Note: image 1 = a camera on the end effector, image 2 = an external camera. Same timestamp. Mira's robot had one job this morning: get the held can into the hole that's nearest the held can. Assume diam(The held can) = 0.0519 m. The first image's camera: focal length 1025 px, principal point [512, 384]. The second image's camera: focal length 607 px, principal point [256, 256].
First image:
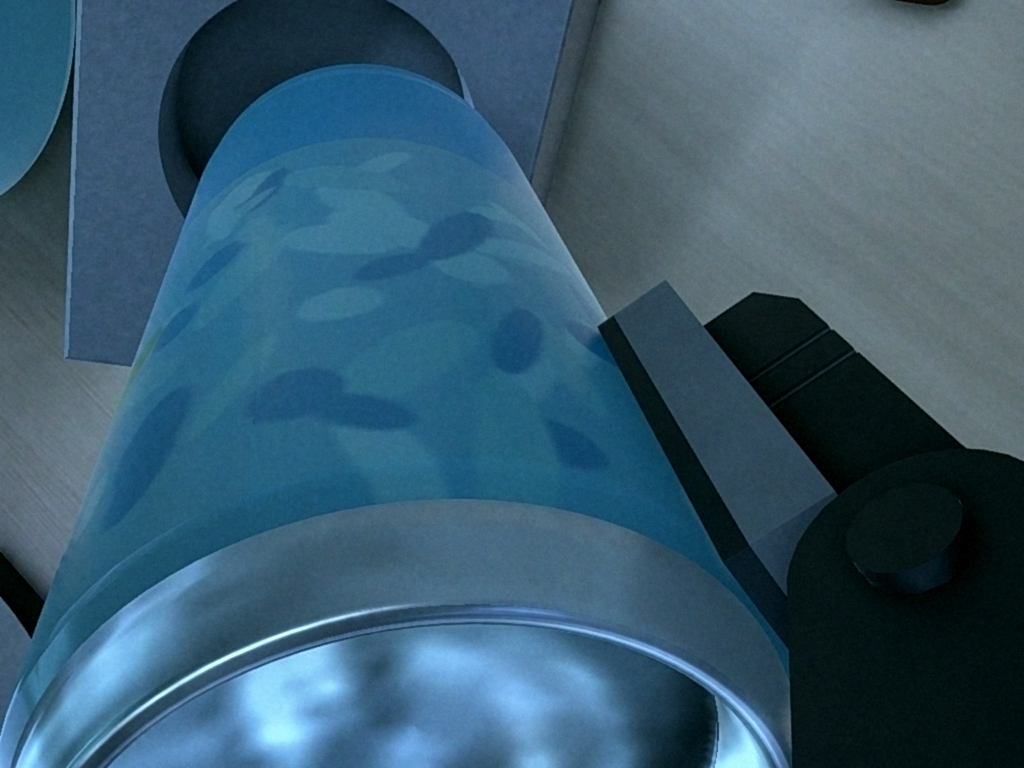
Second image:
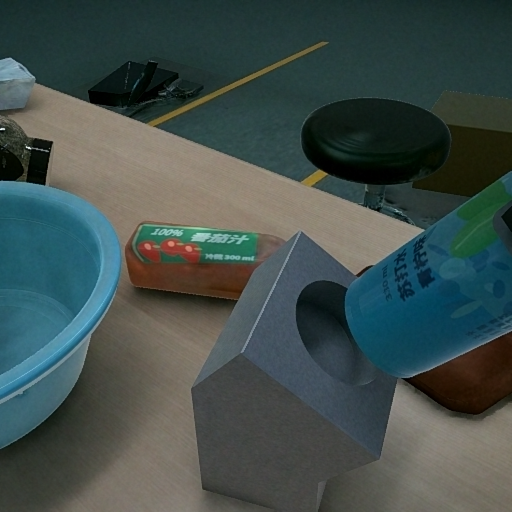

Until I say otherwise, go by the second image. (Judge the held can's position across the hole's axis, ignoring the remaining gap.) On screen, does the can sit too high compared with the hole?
No

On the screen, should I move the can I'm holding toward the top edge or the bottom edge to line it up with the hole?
top
